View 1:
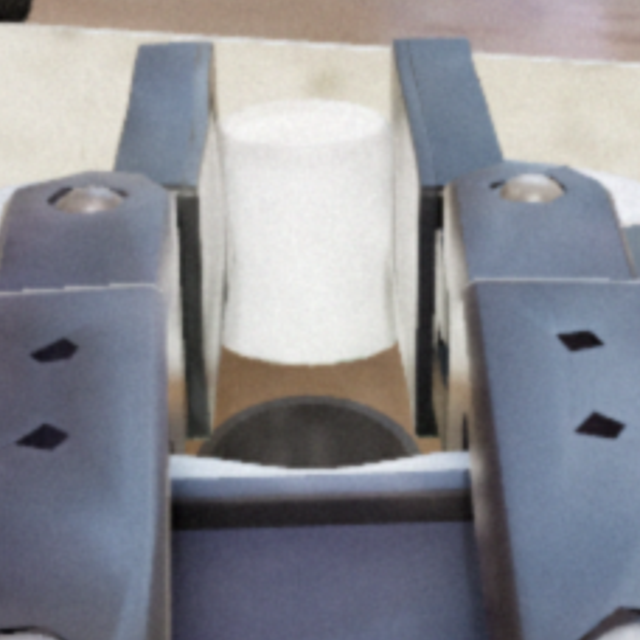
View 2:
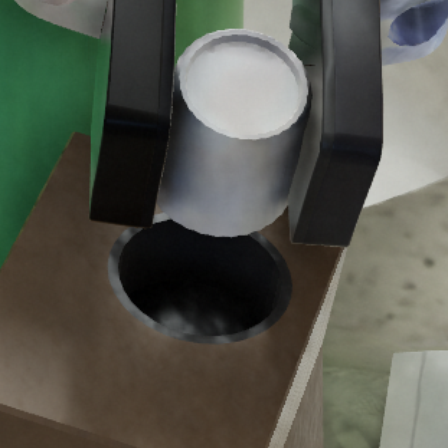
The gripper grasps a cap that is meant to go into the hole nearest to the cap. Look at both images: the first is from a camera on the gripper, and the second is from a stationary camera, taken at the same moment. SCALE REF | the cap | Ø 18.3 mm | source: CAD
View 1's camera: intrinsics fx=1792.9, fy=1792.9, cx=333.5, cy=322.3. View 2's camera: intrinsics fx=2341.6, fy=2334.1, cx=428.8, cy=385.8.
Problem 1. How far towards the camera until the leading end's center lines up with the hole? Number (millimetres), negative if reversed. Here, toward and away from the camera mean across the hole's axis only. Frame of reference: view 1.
0.2
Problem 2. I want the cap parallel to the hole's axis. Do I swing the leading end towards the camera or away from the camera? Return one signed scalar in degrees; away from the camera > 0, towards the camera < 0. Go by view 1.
16
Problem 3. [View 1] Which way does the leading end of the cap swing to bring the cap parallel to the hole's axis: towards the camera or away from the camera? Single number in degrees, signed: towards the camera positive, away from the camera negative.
-16
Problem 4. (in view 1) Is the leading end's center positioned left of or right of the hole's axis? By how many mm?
0.3 mm right
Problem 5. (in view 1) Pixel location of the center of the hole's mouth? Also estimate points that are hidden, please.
[309, 471]
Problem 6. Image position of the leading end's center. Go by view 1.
[309, 327]
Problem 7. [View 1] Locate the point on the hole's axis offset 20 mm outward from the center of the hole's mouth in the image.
[305, 312]
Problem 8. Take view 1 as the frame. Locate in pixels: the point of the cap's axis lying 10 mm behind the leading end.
[307, 224]
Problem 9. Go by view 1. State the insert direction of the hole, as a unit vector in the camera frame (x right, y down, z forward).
[0.01, 0.77, 0.63]
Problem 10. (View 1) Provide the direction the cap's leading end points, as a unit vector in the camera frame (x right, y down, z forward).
[0.02, 0.92, 0.40]
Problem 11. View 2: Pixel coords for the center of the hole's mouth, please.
[200, 275]
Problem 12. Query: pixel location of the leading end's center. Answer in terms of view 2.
[218, 171]
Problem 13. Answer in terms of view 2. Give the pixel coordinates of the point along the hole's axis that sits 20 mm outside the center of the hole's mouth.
[223, 159]
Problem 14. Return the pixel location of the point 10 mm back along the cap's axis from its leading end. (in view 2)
[230, 127]
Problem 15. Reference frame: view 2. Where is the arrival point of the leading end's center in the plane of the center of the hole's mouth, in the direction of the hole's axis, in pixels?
[197, 276]
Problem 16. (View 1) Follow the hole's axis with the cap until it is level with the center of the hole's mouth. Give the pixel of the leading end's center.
[312, 470]
